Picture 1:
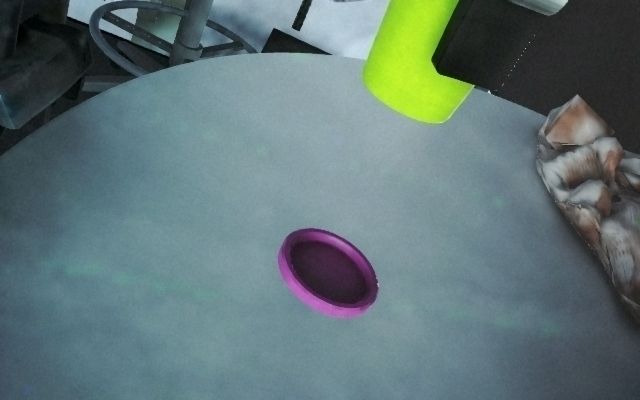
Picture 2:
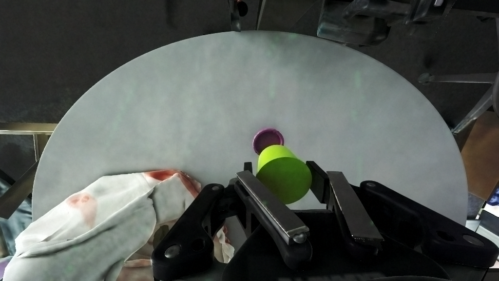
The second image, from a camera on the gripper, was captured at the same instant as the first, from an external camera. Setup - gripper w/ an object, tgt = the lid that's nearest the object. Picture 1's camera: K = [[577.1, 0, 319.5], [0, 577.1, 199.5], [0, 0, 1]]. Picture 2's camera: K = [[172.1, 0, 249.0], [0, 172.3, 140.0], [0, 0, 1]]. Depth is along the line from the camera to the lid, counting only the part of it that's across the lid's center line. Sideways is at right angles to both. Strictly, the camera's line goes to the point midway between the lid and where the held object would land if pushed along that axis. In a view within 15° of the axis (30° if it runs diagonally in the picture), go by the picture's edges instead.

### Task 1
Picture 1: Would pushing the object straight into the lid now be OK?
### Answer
No. Move the object 9 mm right and 7 mm to the far side. Then guide it straight in.

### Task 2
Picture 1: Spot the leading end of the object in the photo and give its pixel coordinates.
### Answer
[405, 95]

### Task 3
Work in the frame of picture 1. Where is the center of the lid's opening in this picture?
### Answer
[331, 265]

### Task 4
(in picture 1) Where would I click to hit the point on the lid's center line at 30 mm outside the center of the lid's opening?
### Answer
[359, 218]

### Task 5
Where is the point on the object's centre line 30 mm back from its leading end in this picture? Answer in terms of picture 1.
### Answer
[445, 18]

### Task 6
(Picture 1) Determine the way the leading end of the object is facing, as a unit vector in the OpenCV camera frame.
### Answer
[-0.38, 0.76, 0.53]

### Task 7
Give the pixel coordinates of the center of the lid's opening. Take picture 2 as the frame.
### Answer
[268, 143]

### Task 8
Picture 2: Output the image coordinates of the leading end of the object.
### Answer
[275, 159]

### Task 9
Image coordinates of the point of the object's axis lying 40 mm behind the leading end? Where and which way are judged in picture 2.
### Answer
[284, 177]

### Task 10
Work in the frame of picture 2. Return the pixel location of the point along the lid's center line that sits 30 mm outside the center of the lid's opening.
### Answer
[270, 149]

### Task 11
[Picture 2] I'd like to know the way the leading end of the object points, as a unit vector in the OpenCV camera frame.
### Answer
[-0.04, -0.28, 0.96]

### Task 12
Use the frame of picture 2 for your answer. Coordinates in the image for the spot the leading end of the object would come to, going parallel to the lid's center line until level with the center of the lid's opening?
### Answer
[266, 136]

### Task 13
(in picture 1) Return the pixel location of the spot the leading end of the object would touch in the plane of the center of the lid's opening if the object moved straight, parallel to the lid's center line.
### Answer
[309, 264]
